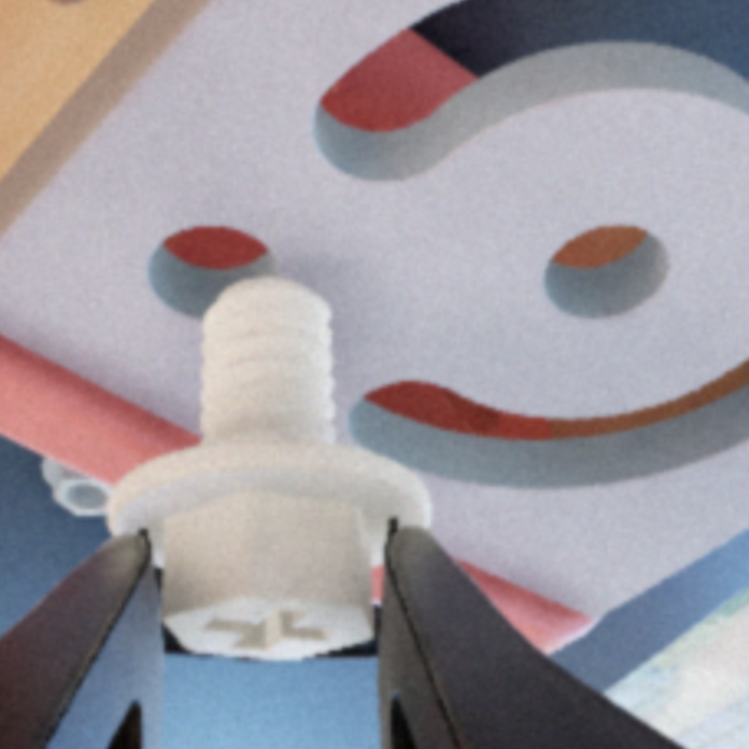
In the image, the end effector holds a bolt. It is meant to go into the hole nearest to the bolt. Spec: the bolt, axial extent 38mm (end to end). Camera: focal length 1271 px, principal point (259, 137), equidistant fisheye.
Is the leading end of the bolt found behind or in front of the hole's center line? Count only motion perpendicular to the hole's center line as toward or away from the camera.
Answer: In front

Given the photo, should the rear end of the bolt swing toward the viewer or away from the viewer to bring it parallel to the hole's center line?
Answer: Toward

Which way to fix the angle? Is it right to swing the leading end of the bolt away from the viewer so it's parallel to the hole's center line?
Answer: Yes

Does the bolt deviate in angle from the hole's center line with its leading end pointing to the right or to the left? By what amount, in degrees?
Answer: Left, 1°

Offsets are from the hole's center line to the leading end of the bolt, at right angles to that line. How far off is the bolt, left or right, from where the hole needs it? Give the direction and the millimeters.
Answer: 7 mm right
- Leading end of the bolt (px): (270, 303)
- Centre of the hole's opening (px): (213, 275)
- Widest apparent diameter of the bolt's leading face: 114 px
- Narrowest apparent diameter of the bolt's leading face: 61 px
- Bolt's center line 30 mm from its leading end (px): (273, 553)
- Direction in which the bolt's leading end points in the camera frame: [-0.01, -0.77, 0.64]
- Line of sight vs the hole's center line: 44°
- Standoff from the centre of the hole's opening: 6 mm
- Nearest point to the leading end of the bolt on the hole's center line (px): (211, 315)
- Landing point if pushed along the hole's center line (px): (270, 263)
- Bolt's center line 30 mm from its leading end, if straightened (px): (269, 523)
